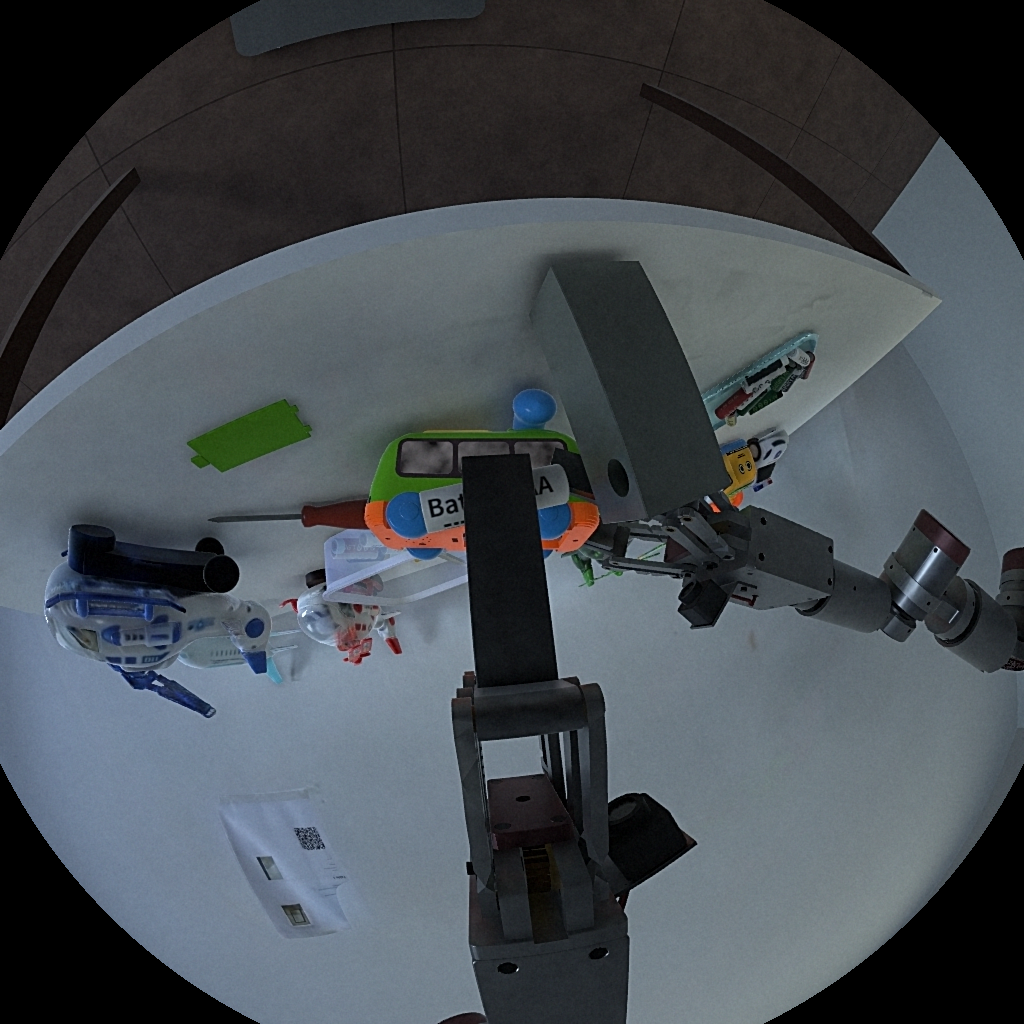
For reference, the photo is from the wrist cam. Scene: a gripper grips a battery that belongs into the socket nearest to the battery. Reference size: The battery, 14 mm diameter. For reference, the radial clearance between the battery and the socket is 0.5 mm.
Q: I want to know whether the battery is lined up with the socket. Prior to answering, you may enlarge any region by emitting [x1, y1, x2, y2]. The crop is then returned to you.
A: [370, 330, 690, 650]
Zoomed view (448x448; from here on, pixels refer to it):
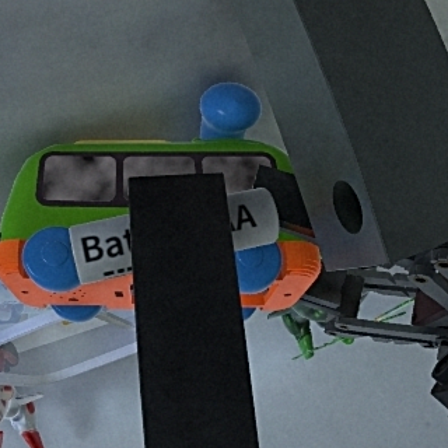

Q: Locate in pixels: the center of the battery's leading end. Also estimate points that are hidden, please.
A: (274, 214)

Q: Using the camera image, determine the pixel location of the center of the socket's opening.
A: (347, 207)

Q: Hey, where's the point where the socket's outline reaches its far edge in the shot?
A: (335, 210)

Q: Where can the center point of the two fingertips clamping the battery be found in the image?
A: (173, 219)

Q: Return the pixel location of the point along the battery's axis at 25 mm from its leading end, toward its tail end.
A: (176, 234)

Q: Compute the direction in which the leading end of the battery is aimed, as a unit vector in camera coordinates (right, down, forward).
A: [0.96, -0.21, 0.17]

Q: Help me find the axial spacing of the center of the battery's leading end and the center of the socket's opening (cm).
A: 2.2

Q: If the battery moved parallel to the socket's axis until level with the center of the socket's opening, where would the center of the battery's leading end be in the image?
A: (346, 191)

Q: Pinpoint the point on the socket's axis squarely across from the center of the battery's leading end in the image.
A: (275, 230)

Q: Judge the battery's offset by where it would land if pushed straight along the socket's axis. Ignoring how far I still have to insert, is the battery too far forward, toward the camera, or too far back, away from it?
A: It's too far forward.

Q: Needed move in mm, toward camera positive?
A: -3 mm

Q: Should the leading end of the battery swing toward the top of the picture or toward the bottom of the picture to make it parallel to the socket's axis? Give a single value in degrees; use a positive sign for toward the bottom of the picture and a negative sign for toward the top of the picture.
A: -5

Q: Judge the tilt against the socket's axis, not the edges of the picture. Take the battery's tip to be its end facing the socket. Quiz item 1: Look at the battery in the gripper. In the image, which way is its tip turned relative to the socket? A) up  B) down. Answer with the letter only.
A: B

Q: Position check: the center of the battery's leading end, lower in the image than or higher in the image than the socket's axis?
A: Higher
